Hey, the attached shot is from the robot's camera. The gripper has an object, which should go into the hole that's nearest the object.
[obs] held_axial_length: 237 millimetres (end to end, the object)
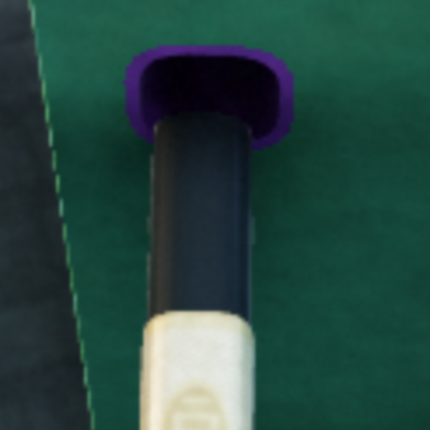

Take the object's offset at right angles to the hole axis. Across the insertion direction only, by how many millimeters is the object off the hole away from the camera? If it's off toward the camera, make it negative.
+3.3 mm
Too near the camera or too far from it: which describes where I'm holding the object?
Too far from it.
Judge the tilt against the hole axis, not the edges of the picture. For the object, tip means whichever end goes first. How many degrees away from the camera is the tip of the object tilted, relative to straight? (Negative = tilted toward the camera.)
3°
